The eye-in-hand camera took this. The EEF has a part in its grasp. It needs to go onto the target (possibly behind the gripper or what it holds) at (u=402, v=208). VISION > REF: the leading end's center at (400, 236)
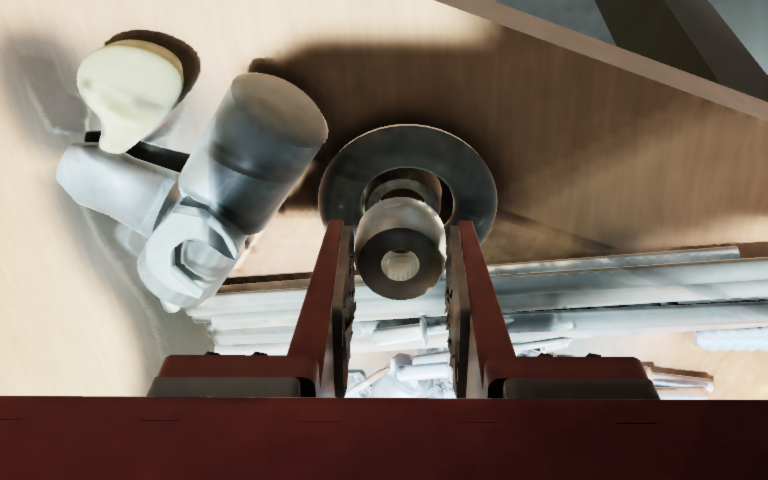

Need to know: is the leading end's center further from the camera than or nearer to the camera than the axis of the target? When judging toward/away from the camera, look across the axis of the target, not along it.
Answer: Nearer

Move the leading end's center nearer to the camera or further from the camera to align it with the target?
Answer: Further
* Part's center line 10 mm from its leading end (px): (400, 256)
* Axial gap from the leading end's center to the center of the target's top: 25.6 mm
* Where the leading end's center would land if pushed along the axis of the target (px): (402, 182)
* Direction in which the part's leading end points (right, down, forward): [0.03, -0.49, 0.87]

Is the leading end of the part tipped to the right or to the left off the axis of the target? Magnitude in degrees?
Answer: 0°
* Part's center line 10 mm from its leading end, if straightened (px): (400, 260)

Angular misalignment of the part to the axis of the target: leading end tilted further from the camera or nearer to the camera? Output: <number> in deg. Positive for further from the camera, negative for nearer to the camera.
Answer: 7
